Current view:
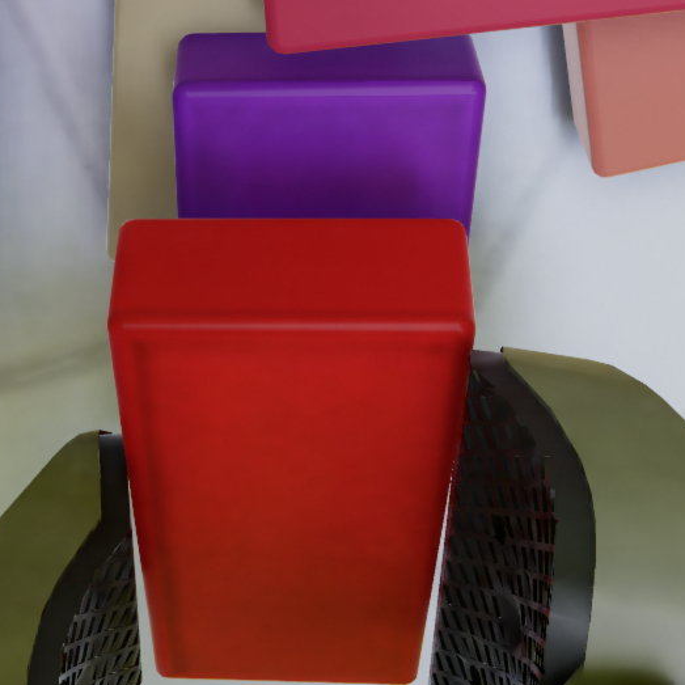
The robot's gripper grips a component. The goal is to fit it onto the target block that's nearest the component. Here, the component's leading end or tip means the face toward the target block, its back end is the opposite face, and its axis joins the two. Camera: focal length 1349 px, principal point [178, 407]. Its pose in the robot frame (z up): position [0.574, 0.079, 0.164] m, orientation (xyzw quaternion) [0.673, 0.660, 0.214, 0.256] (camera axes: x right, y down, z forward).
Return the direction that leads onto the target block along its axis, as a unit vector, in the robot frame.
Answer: [0.00, 0.00, -1.00]
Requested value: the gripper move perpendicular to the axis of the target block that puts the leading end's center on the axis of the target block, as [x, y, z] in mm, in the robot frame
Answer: [-2.5, 3.5, 0.0]
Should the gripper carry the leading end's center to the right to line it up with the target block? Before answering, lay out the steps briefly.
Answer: Leading end at [288, 431], target block at [319, 344]
Gap along the axis ≈ 11.4 mm
Pushed straight on, it lands at [286, 363]
Its miss has a component of 33.7 px to the left
Scale that way ≈ 9.39 px/mm
Offset = 33.7 / 9.39 = 3.6 mm
Answer: Yes
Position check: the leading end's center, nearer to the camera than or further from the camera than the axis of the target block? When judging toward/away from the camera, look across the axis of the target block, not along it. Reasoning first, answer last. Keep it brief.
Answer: Leading end at [288, 431], target block at [319, 344]
Gap along the axis ≈ 11.4 mm
Pushed straight on, it lands at [286, 363]
Its miss has a component of 17.7 px further from the camera
Scale that way ≈ 7.51 px/mm
Offset = 17.7 / 7.51 = 2.4 mm
Answer: Further
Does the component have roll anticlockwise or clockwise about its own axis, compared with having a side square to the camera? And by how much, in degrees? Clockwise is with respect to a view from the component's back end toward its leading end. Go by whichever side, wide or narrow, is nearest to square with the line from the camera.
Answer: 0 degrees
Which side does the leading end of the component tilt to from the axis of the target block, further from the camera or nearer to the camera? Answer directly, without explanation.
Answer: Nearer
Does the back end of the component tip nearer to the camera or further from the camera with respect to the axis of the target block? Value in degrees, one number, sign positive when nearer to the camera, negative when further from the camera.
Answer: -12
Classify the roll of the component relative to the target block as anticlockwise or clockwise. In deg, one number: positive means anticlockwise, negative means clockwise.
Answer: 0
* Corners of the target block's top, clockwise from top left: [167, 83], [493, 79], [438, 547], [188, 545]
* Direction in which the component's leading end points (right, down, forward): [0.06, -0.78, 0.63]
